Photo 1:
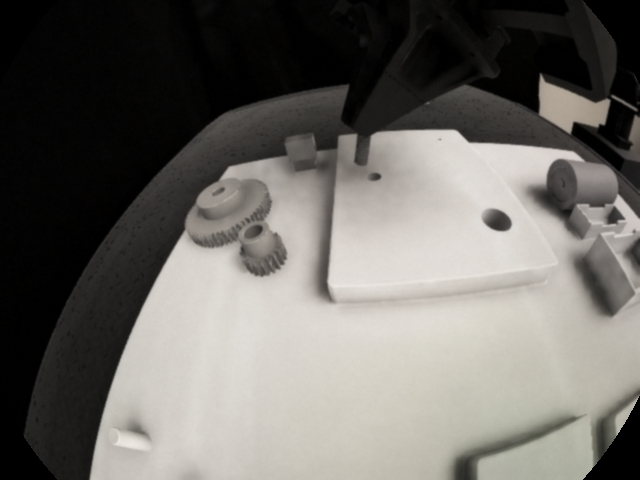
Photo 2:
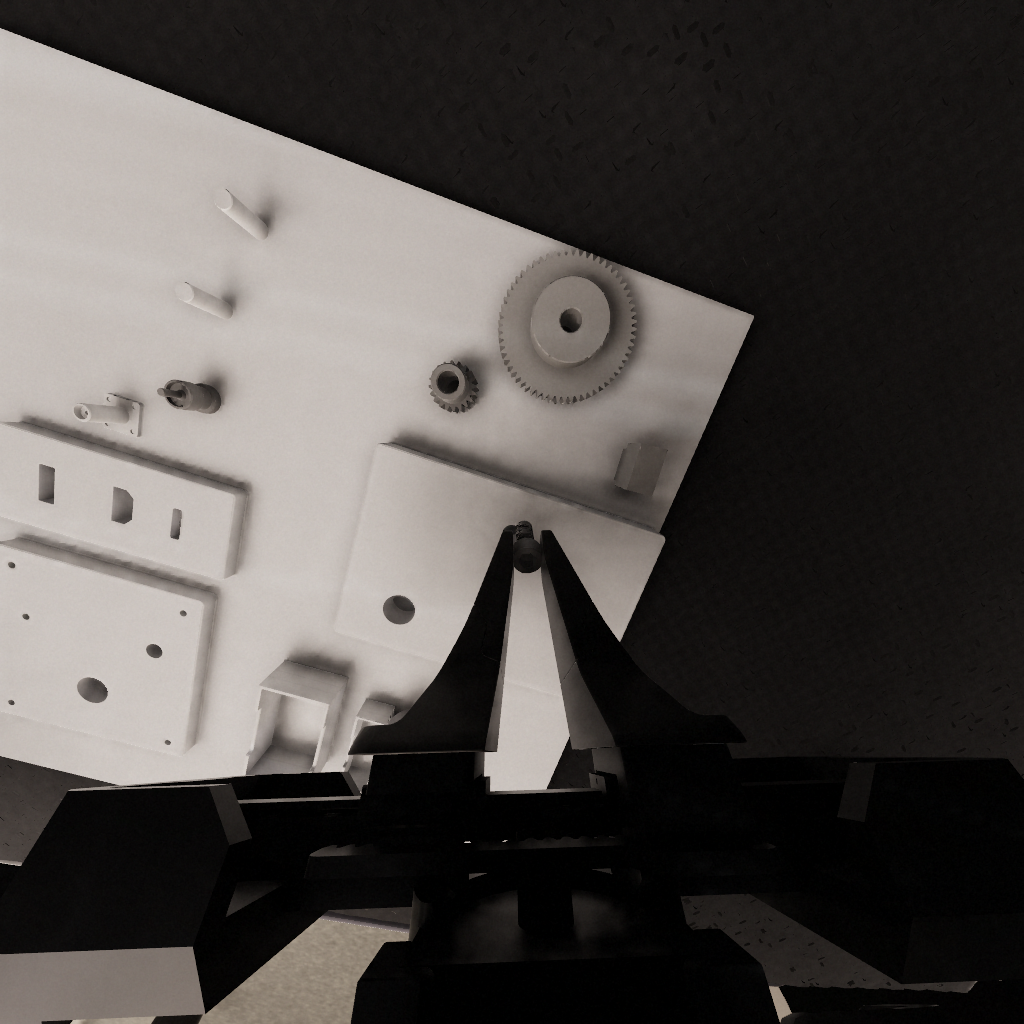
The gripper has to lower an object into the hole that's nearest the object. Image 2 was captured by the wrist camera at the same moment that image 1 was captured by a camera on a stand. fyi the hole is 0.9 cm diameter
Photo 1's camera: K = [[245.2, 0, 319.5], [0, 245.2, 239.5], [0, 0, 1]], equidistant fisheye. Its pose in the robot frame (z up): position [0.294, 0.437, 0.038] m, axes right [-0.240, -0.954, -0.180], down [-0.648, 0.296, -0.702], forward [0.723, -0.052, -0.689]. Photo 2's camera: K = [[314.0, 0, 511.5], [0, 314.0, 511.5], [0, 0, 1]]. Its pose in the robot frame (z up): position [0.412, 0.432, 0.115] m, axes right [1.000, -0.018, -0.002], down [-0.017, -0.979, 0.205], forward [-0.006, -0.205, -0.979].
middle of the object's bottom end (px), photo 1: (360, 163)
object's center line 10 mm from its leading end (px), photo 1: (362, 147)
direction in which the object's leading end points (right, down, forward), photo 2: [-0.02, -0.42, 0.91]
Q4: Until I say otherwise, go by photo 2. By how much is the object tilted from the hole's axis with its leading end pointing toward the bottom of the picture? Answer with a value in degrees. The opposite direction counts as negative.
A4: -13.2
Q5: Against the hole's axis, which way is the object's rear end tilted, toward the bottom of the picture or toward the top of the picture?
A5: down
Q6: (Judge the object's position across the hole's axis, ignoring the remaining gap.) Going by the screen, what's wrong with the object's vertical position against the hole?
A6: It's high
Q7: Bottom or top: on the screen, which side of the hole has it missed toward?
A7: top
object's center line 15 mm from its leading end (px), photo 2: (525, 543)
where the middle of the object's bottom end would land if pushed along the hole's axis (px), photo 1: (361, 174)
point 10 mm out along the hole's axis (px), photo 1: (372, 161)
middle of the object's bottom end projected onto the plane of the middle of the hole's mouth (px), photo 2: (523, 523)
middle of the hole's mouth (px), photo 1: (373, 176)
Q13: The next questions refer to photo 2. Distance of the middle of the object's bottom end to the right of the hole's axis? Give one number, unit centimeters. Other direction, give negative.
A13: +0.58
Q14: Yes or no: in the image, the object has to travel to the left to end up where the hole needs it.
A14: Yes
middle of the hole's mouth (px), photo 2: (511, 533)
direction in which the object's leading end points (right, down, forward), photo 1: [-0.04, 0.76, 0.64]
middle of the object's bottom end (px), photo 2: (523, 527)
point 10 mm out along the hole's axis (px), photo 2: (511, 539)
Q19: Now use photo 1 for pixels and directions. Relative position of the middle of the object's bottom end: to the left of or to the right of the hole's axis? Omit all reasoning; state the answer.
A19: left
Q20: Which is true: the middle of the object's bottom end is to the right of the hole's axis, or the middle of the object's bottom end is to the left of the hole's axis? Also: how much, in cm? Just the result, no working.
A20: left, 0.69 cm
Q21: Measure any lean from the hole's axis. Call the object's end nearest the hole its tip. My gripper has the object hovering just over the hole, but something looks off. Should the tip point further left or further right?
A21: Further right.
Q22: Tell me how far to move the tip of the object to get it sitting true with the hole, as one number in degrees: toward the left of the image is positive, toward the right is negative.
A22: -11.9°
